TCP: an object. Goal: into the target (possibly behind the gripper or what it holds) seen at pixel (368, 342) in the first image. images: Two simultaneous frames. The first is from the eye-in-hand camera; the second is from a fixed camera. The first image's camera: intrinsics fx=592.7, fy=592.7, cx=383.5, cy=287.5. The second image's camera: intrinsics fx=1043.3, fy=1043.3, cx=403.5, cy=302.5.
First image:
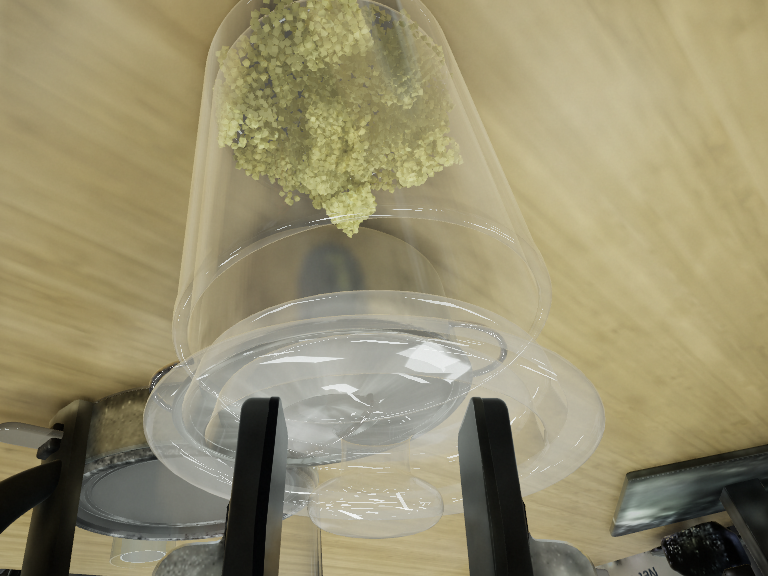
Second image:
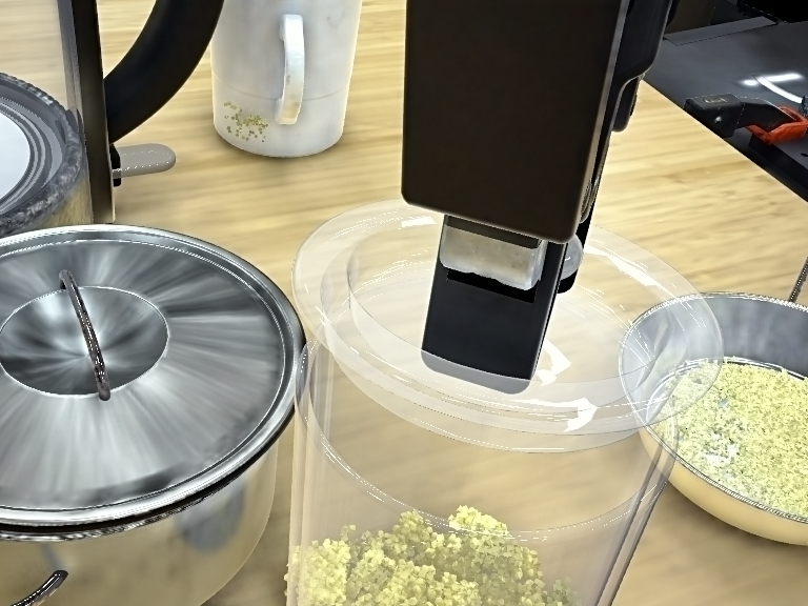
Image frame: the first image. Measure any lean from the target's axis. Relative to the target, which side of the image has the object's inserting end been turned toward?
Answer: Right
